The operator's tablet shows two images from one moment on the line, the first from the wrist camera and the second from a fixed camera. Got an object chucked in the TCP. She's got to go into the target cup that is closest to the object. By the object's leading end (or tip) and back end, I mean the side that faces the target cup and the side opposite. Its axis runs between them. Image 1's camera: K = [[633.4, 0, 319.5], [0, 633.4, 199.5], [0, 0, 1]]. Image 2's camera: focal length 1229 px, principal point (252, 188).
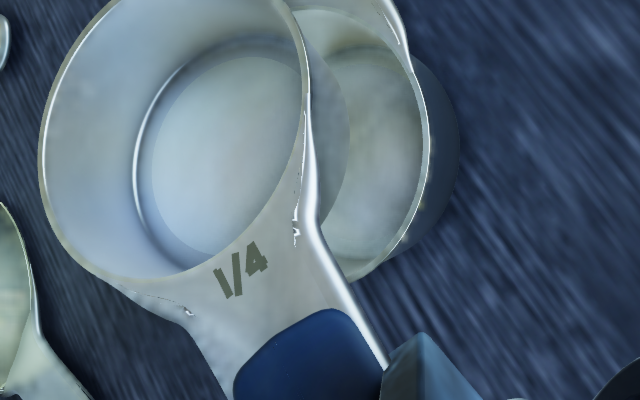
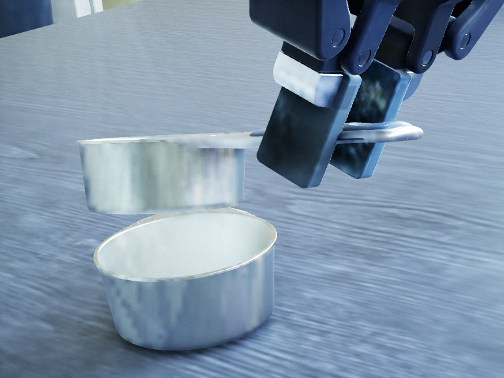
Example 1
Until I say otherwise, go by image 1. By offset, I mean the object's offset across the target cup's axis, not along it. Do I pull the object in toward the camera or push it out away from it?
Pull it in toward the camera, 5 mm.

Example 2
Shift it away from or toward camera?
Toward

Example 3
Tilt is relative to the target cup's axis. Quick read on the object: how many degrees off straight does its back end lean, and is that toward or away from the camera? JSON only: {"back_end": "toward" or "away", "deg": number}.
{"back_end": "toward", "deg": 6}

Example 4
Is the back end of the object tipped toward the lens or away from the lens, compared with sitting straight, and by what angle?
Toward the lens, 6°

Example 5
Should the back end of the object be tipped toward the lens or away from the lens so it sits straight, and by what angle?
Away from the lens, 6°

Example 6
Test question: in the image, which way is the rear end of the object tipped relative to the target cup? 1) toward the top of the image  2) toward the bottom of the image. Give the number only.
1

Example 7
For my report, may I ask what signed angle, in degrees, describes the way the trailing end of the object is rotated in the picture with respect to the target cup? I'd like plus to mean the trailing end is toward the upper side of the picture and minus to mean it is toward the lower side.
+14°

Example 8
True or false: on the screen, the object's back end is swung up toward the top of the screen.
True

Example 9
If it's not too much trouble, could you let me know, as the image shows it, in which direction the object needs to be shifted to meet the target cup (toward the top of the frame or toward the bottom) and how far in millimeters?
Toward the top of the frame, 2 mm

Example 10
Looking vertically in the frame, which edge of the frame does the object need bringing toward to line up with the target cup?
The top edge

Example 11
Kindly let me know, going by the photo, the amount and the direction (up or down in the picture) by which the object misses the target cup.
Down, 2 mm
